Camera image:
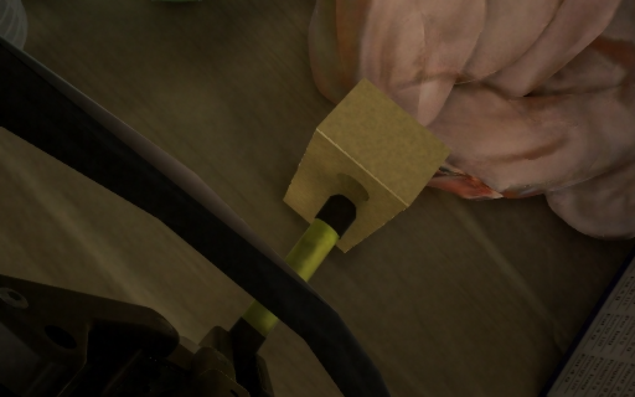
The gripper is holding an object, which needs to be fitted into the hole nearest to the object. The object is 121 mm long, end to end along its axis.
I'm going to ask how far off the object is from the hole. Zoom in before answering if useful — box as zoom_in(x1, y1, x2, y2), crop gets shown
zoom_in(250, 140, 400, 290)
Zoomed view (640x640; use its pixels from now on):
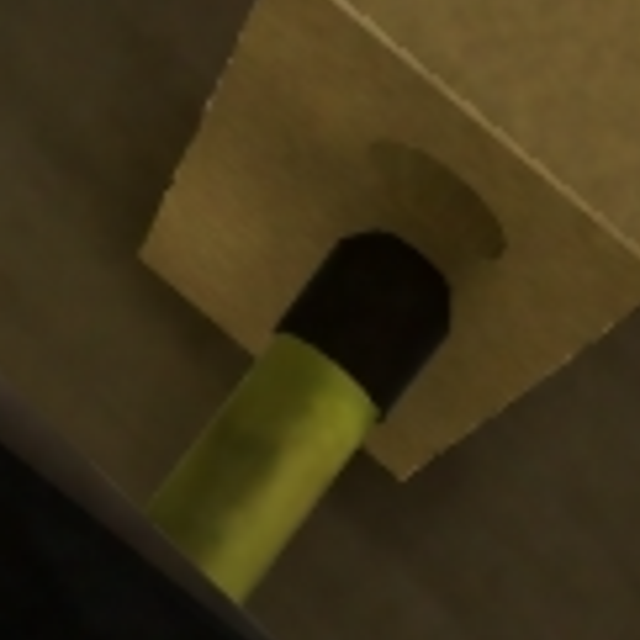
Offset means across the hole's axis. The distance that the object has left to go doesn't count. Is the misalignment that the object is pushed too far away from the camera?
Yes
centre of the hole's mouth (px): (437, 197)
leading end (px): (413, 262)
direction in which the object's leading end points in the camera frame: [0.63, -0.73, 0.26]
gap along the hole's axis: 3.3 mm
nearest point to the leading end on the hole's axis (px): (415, 223)
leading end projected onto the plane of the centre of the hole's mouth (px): (434, 237)
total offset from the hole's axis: 7.6 mm
